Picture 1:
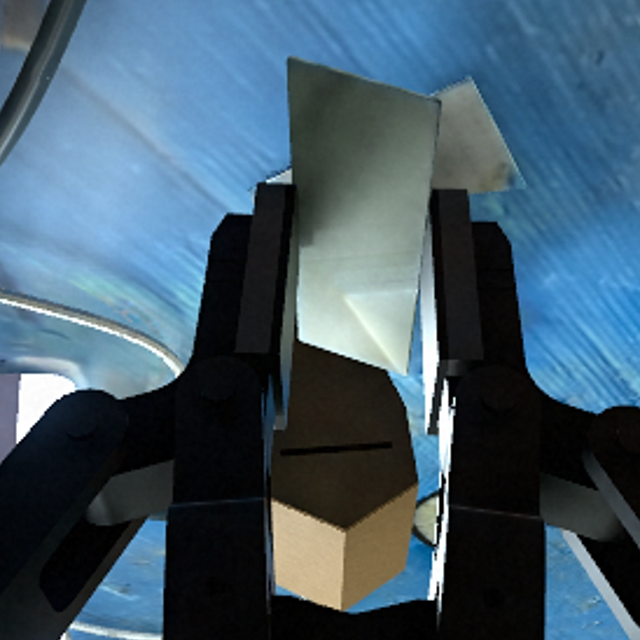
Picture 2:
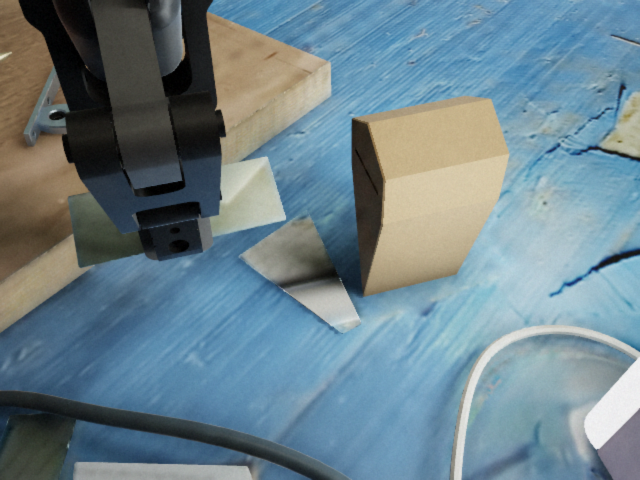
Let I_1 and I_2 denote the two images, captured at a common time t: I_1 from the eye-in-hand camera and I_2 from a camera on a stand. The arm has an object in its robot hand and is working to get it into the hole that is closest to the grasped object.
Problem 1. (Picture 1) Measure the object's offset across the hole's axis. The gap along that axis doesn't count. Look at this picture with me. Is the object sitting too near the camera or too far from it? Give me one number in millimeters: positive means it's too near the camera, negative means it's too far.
-2.5 mm
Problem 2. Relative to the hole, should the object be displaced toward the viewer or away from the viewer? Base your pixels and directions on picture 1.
Toward the viewer
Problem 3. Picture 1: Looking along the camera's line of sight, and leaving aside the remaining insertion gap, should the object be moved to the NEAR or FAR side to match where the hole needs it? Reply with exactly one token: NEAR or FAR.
NEAR
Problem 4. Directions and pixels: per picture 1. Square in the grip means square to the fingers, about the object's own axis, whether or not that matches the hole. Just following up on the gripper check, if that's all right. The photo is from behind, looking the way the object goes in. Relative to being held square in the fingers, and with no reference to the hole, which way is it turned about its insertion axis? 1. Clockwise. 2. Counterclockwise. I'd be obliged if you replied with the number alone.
1
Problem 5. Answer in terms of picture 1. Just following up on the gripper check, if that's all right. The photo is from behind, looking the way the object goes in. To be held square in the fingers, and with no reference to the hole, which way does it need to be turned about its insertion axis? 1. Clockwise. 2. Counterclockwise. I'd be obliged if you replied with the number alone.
2
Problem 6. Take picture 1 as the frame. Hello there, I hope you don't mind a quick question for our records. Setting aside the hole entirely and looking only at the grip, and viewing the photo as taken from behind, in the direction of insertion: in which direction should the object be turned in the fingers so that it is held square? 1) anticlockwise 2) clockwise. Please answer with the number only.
1
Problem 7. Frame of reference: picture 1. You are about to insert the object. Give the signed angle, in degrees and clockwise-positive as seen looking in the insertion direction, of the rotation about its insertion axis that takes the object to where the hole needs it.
-29°
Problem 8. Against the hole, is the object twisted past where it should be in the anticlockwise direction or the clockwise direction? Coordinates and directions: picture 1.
clockwise
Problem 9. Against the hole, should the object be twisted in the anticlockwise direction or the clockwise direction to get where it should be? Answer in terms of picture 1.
anticlockwise
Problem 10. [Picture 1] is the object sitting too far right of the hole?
yes
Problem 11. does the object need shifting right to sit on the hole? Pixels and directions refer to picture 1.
no
